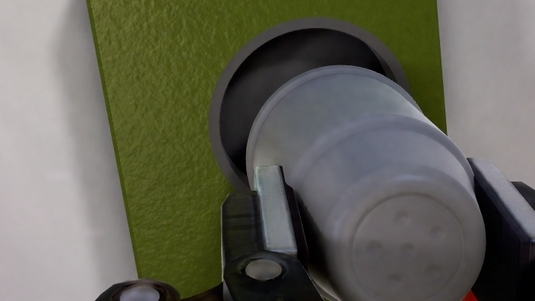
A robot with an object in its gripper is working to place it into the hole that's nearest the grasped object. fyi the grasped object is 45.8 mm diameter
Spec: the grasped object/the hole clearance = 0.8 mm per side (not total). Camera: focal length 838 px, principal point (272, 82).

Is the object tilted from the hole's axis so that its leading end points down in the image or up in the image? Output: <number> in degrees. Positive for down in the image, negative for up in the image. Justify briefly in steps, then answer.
Leading end at (338, 156)
50 mm back along its center line: (380, 214)
If it were straight, that would be at (399, 240)
The difference has a component of 26.6 px up in the image
At about 4.92 px/mm, that's 26.6 / 4.92 = 5.4 mm
Its rear end leans asin(5.4 / 50) = 6° that way, so its leading end points down in the image
Answer: 6
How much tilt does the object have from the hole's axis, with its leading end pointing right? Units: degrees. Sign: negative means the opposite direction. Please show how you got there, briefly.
Leading end at (338, 156)
50 mm back along its center line: (380, 214)
If it were straight, that would be at (399, 240)
The difference has a component of 18.9 px left
At about 5.11 px/mm, that's 18.9 / 5.11 = 3.7 mm
Its rear end leans asin(3.7 / 50) = 4° that way, so its leading end points right
Answer: 4
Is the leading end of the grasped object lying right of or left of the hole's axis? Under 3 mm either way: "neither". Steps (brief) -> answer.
Leading end at (338, 156), hole at (312, 120)
Gap along the axis ≈ 7.5 mm
Pushed straight in, it lands at (331, 147)
Its miss has a component of 19.1 px right
Scale that way ≈ 3.85 px/mm
Offset = 19.1 / 3.85 = 5.0 mm
Answer: Right
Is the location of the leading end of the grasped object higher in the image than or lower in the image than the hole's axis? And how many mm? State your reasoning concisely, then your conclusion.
Leading end at (338, 156), hole at (312, 120)
Gap along the axis ≈ 7.5 mm
Pushed straight in, it lands at (331, 147)
Its miss has a component of 27.6 px down in the image
Scale that way ≈ 3.76 px/mm
Offset = 27.6 / 3.76 = 7.3 mm
Answer: Lower, 7.3 mm
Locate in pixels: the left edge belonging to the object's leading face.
(245, 159)
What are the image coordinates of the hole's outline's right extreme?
(402, 116)
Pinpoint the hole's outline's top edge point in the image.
(313, 27)
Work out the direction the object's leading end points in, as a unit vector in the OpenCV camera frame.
[-0.08, -0.13, 0.99]
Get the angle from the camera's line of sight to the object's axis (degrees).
16 degrees
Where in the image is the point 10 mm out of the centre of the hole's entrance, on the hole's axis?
(321, 131)
